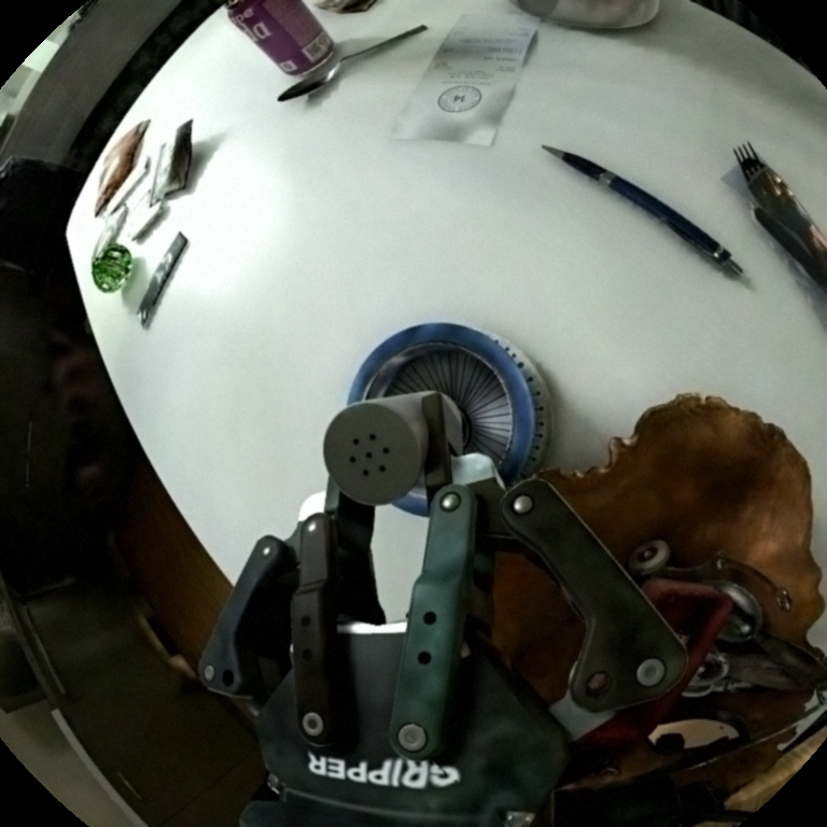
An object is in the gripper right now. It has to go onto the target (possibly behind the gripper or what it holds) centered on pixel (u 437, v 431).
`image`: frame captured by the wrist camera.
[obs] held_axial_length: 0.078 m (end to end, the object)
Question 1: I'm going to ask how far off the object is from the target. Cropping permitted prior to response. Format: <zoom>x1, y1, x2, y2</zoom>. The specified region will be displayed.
<zoom>330, 350, 550, 570</zoom>
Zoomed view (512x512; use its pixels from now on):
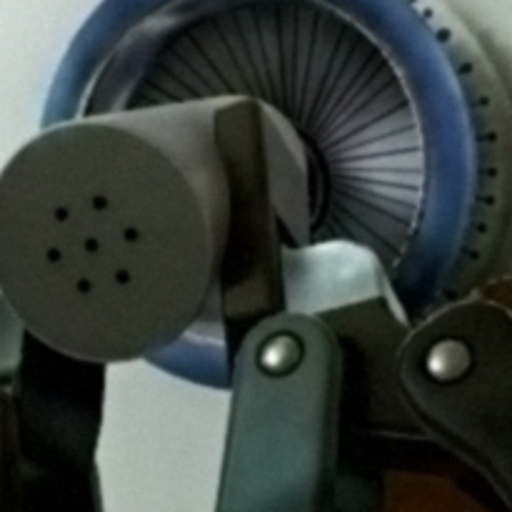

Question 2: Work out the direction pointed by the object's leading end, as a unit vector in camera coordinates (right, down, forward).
[0.27, -0.10, 0.96]

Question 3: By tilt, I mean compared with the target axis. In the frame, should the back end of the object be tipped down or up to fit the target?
up

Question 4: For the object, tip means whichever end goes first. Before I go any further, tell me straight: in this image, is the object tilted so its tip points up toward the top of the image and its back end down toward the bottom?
Yes

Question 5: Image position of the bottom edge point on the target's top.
(258, 256)

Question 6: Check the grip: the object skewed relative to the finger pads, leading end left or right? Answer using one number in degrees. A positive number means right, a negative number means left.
-1

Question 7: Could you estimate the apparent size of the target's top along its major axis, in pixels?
135 px

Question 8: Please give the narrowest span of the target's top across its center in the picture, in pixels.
127 px

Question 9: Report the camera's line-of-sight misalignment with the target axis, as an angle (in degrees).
16 deg

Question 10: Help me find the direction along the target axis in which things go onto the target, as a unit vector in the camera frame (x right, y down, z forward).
[0.34, 0.01, 0.94]

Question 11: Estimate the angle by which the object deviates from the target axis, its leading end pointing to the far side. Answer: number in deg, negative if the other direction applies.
3

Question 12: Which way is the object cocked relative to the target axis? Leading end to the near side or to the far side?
far side

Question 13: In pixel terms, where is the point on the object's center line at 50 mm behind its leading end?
(161, 208)

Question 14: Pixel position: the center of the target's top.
(251, 189)

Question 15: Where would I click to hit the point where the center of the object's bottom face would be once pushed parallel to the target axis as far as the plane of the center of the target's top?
(243, 169)

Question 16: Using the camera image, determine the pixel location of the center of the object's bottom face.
(233, 169)

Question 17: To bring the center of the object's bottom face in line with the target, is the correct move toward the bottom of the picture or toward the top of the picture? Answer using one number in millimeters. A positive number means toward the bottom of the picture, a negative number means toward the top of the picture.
4.6

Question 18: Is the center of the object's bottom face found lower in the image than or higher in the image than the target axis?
higher

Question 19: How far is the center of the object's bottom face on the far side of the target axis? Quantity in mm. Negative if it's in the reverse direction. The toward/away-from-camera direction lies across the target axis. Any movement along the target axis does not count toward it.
1.4

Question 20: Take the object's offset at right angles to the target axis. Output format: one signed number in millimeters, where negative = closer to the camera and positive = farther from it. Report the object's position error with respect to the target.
1.4

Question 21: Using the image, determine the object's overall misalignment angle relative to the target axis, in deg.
7 deg
